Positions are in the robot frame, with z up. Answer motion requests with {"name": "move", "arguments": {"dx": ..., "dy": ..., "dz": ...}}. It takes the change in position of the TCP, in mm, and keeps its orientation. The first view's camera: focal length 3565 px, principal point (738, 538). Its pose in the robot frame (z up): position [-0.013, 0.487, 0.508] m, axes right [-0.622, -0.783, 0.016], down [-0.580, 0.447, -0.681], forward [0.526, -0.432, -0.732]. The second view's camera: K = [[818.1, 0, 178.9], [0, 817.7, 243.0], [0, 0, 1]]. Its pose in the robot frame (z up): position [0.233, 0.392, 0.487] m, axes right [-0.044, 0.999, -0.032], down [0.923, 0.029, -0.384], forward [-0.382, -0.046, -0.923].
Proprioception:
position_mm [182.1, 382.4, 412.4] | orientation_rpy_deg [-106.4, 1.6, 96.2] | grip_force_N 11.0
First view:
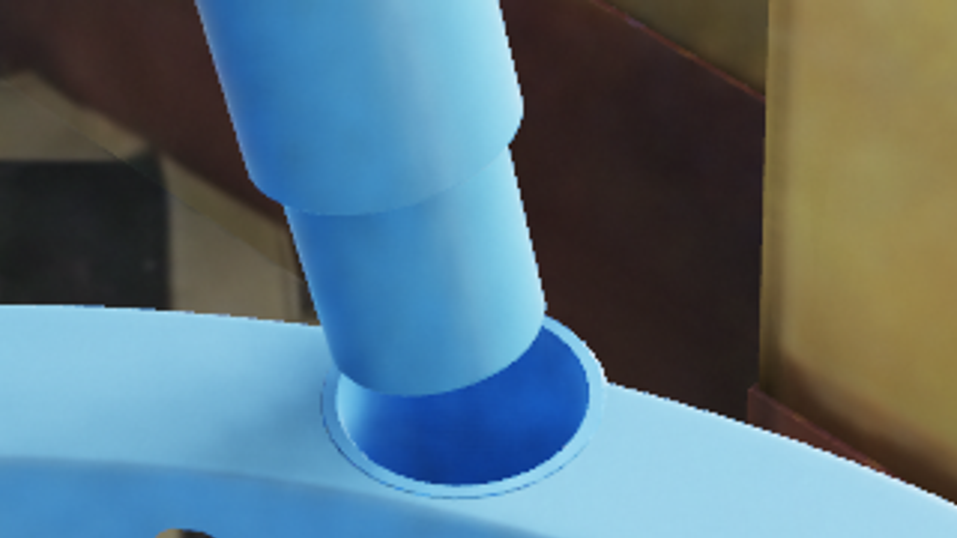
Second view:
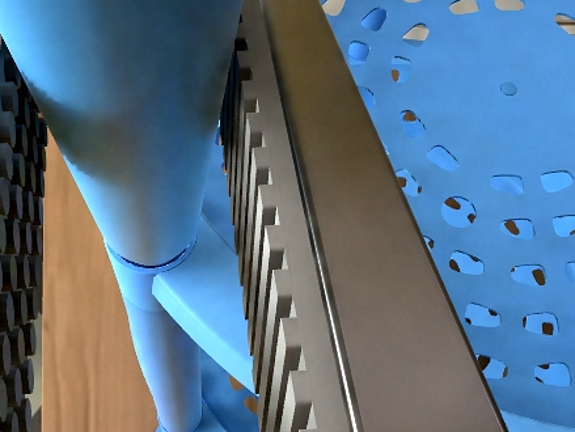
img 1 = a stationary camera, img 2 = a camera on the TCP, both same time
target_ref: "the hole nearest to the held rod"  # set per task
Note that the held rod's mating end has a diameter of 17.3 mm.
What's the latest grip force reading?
11.0 N
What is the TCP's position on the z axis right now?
412.4 mm
